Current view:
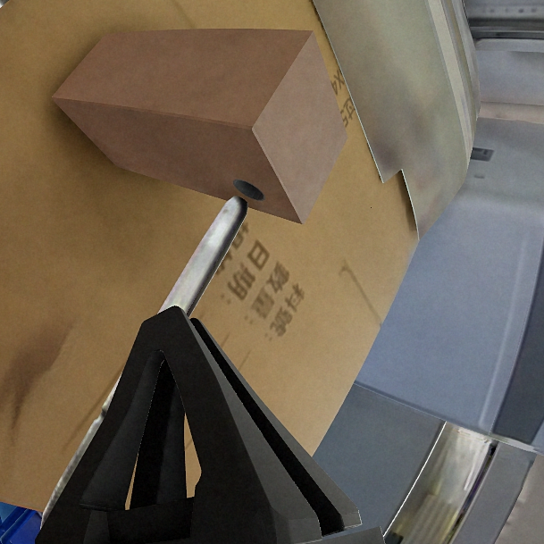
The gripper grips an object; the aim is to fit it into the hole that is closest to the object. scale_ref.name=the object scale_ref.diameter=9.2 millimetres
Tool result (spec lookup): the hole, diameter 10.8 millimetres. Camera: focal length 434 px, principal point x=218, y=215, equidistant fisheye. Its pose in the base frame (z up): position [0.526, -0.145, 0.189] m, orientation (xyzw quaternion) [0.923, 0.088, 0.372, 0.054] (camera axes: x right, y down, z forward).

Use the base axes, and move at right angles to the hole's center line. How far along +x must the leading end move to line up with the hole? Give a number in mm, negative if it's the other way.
-4.2

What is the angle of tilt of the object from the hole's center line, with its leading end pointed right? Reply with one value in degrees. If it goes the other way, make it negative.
0

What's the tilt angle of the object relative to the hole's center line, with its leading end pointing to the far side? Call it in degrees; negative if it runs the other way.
1

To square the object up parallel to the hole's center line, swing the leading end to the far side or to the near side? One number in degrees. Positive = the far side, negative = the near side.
-1

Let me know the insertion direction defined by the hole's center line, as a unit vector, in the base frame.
[0.44, 0.90, 0.00]

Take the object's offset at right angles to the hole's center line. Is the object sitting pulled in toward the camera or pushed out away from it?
Pushed out away from the camera, 7.4 mm.

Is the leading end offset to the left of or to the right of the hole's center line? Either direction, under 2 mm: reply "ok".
ok
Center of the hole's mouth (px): x=248, y=190
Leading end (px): x=241, y=199
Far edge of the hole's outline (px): x=246, y=195
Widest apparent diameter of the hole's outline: 33 px
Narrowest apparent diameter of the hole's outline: 12 px
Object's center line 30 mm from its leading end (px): x=197, y=274
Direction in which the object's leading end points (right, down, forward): [0.49, -0.82, 0.30]
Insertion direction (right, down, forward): [0.50, -0.82, 0.28]
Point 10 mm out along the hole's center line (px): x=234, y=215
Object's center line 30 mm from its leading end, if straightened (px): x=197, y=274
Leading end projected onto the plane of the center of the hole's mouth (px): x=243, y=196
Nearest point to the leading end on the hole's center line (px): x=246, y=194
